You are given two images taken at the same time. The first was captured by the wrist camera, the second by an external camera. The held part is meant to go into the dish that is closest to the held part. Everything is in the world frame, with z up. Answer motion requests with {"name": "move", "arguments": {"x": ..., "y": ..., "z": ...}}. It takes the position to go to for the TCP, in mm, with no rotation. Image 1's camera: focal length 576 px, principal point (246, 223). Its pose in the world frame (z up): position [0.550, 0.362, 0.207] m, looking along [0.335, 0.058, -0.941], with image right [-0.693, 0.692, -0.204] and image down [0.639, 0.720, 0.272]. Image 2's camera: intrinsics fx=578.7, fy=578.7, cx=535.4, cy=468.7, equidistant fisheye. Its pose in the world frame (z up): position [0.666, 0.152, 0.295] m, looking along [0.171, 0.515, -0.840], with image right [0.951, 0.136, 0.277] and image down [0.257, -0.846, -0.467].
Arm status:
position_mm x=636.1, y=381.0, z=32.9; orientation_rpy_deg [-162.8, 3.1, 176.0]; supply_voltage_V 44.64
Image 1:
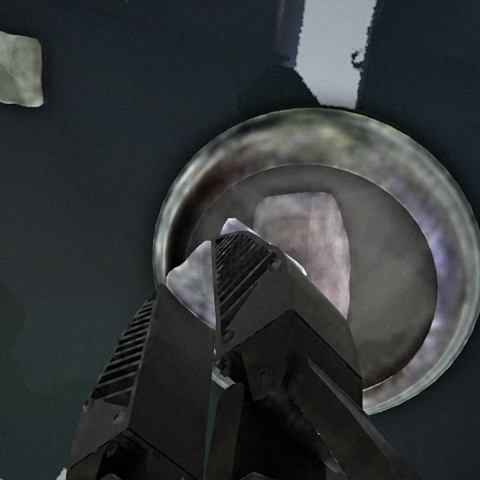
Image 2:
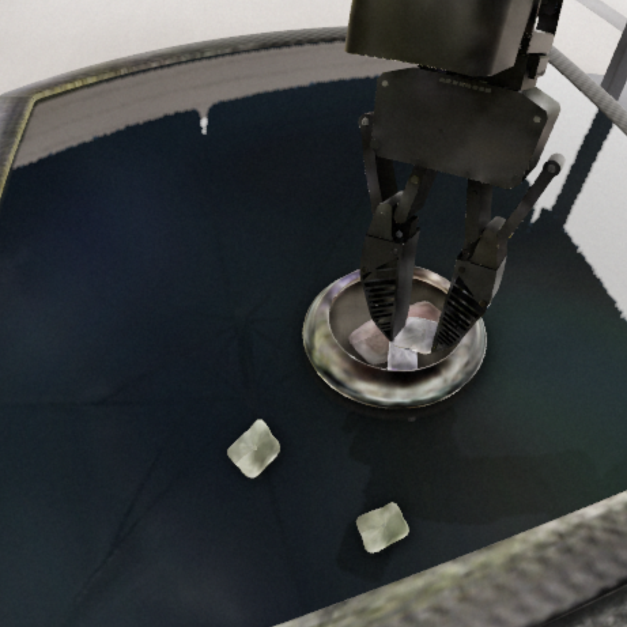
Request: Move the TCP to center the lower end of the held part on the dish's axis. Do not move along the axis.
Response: {"name": "move", "arguments": {"x": 617.1, "y": 403.3, "z": 32.9}}
